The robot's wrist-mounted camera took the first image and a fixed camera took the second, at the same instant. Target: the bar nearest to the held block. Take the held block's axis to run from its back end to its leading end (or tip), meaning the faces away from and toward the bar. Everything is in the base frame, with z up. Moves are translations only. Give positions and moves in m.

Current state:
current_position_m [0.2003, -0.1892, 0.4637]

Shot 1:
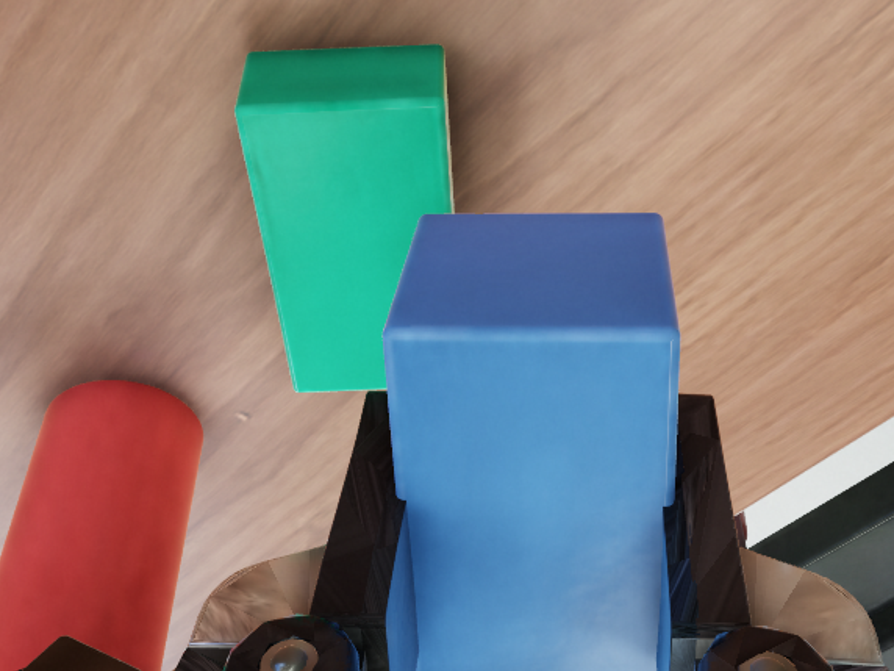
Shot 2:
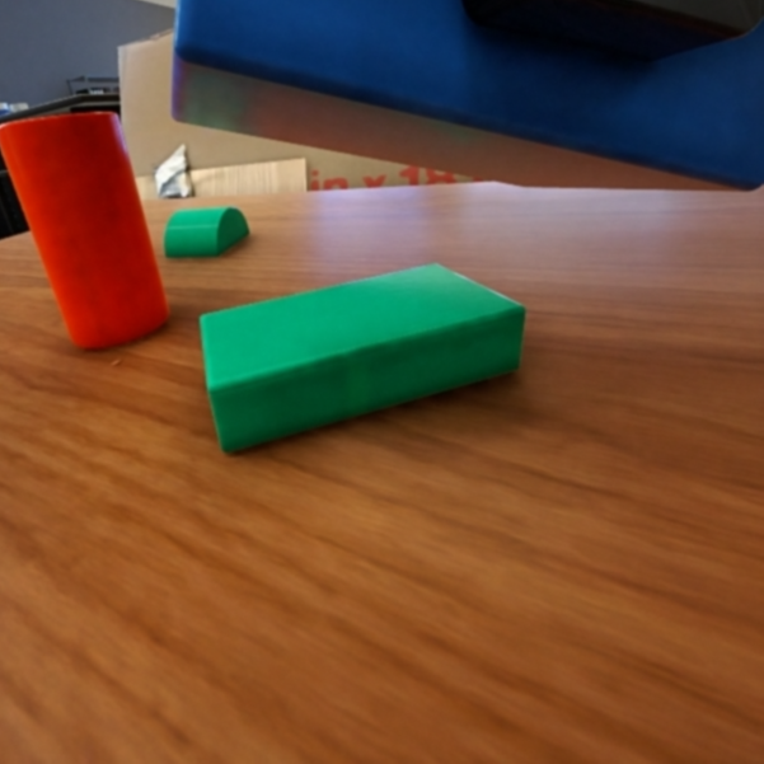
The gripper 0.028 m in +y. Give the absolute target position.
[0.2003, -0.1612, 0.4637]
